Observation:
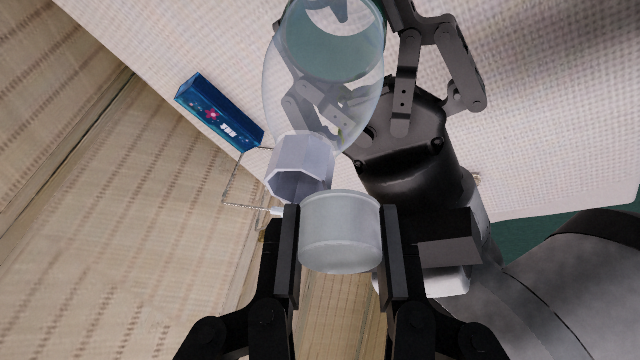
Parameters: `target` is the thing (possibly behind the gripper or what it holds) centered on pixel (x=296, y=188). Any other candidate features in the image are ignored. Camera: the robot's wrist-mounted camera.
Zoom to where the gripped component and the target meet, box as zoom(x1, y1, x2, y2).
zoom(190, 80, 470, 360)
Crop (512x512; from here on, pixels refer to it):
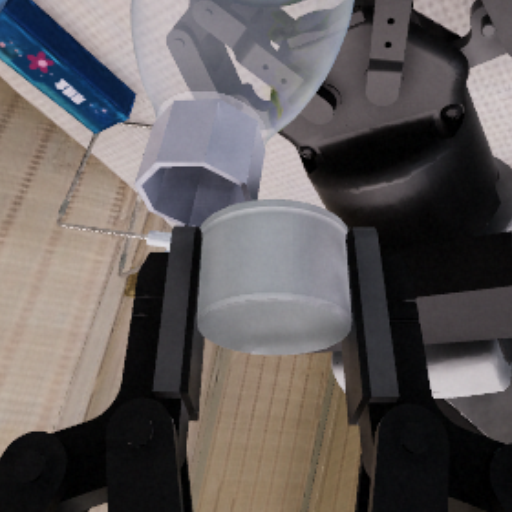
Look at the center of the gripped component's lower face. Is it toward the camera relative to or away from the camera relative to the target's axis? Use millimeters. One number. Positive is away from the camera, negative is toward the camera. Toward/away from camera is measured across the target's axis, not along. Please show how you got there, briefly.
Leading end at (273, 239), target at (195, 198)
Gap along the axis ≈ 2.6 mm
Pushed straight on, it lands at (274, 229)
Its miss has a component of 15.5 px away from the camera
Scale that way ≈ 2.38 px/mm
Offset = 15.5 / 2.38 = 6.5 mm
Final answer: 6.5
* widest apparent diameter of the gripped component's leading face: 152 px
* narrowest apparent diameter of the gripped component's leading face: 74 px
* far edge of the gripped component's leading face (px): (263, 272)
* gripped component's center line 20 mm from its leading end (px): (273, 323)
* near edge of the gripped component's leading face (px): (285, 198)
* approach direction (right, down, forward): [0.15, -0.80, 0.58]
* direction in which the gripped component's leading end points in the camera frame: [0.03, -0.82, 0.56]
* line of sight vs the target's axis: 57 deg
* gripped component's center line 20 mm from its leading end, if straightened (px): (261, 322)
